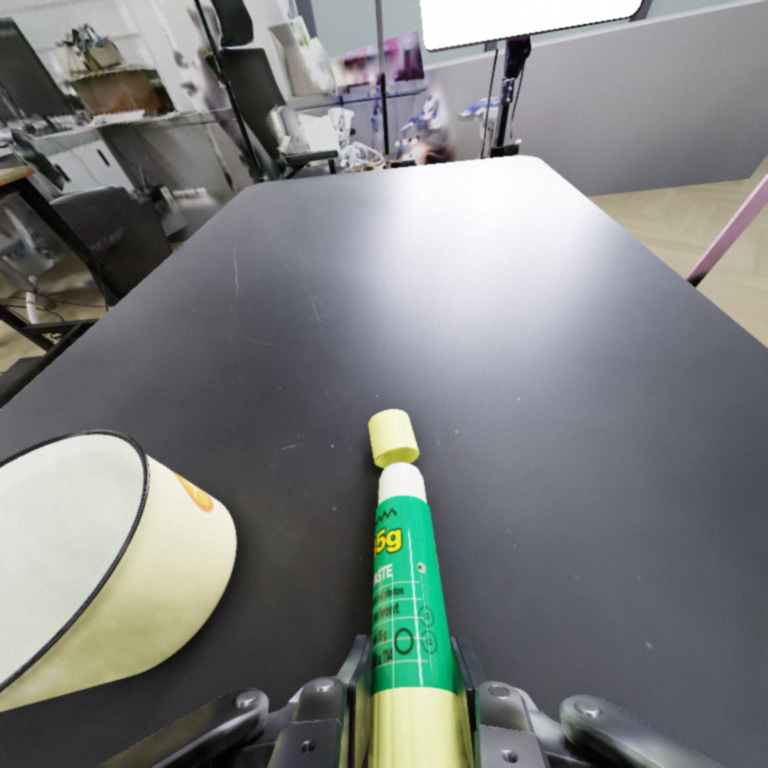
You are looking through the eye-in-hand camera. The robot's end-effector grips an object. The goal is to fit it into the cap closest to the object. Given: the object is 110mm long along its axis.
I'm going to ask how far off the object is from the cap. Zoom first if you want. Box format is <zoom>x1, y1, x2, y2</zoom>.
<zoom>260, 440, 530, 710</zoom>
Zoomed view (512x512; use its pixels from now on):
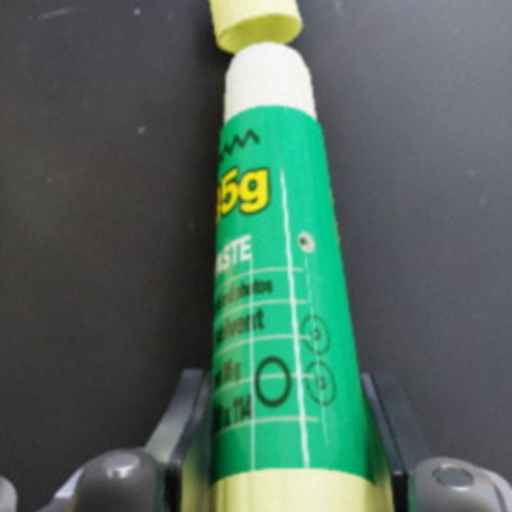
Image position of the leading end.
(267, 68)
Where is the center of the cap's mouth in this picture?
(259, 35)
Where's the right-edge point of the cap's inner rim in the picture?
(298, 26)
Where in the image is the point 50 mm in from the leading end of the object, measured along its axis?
(276, 229)
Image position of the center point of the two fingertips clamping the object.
(290, 438)
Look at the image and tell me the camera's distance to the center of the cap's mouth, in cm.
19.0 cm
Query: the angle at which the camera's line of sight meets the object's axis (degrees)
49.4°
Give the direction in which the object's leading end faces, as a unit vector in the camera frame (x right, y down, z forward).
[0.00, -0.52, 0.86]
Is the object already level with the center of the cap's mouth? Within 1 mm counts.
no
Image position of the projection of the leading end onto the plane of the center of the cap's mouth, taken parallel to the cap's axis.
(259, 32)
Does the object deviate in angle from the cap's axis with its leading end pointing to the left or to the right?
right
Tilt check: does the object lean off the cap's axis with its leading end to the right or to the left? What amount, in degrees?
right, 7.5°
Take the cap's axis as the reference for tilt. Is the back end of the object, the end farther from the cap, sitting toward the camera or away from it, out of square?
Toward the camera
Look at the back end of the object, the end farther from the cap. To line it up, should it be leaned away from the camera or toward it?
Away
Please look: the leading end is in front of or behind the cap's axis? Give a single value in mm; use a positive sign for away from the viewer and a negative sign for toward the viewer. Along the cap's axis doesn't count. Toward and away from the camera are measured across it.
-2.0
